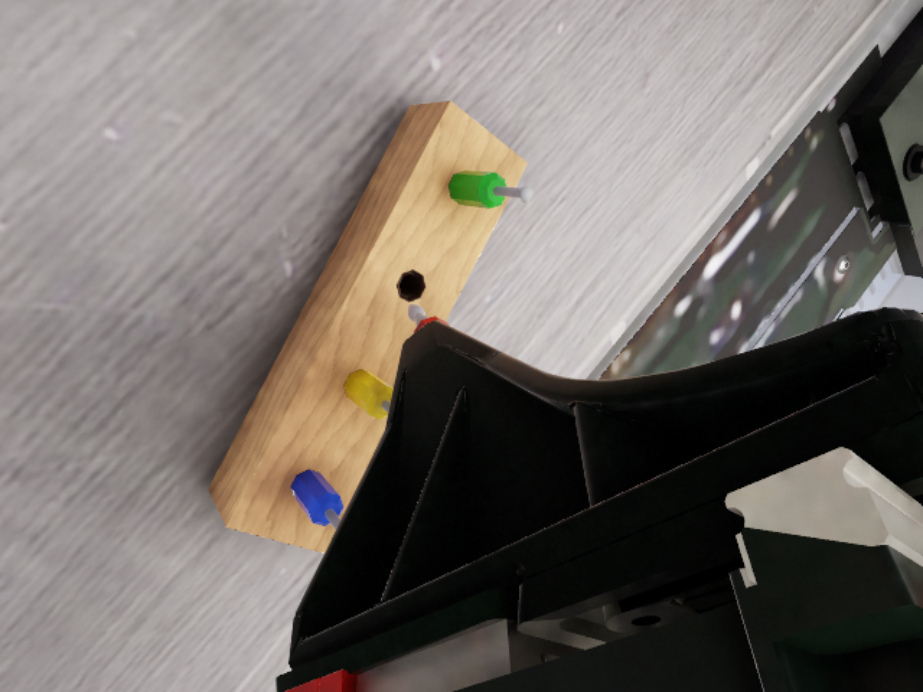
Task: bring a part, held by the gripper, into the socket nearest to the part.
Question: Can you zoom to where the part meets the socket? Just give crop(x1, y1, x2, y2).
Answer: crop(330, 220, 480, 370)
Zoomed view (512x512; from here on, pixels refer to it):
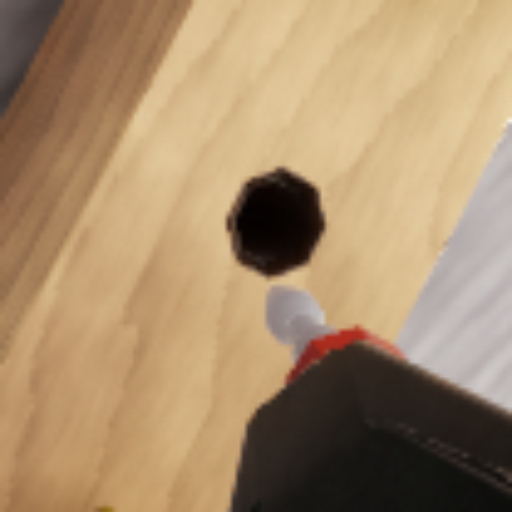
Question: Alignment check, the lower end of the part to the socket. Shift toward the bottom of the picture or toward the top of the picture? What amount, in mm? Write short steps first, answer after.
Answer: Leading end at [275, 293], socket at [276, 223]
Gap along the axis ≈ 8.1 mm
Pushed straight in, it lands at [232, 275]
Its miss has a component of 64.3 px toward the bottom of the picture
Scale that way ≈ 11.94 px/mm
Offset = 64.3 / 11.94 = 5.4 mm
Answer: up, 5.4 mm
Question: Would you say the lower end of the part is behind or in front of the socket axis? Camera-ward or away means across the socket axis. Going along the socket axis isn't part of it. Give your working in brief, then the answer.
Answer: Leading end at [275, 293], socket at [276, 223]
Gap along the axis ≈ 8.1 mm
Pushed straight in, it lands at [232, 275]
Its miss has a component of 22.0 px toward the viewer
Scale that way ≈ 10.58 px/mm
Offset = 22.0 / 10.58 = 2.1 mm
Answer: in front
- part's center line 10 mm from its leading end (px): [314, 344]
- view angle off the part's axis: 29°
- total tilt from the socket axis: 14°
